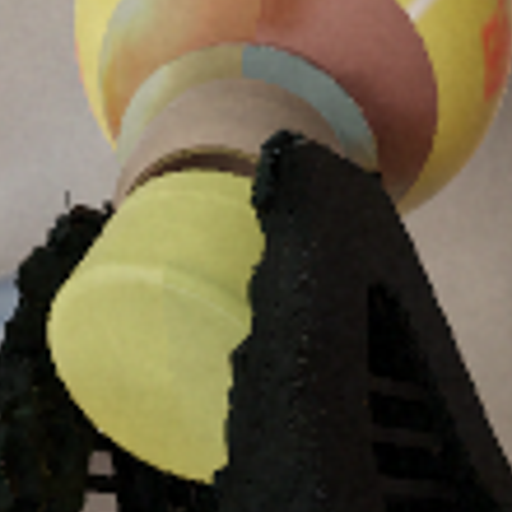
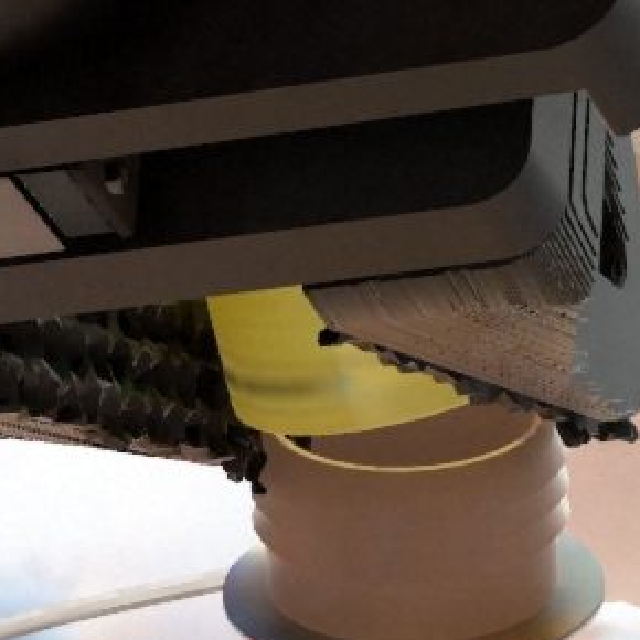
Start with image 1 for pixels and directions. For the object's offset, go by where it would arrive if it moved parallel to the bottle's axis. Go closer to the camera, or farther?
Closer.
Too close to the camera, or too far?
Too far.
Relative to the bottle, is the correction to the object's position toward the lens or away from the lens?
Toward the lens
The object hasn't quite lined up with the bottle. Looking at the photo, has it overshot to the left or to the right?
It has overshot to the right.
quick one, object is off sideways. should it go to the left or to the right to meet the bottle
to the left
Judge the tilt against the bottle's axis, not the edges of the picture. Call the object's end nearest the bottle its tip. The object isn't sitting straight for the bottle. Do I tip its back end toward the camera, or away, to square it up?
Toward
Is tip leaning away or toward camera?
toward
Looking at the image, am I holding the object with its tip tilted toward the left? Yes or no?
No
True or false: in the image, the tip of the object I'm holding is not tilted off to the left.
True
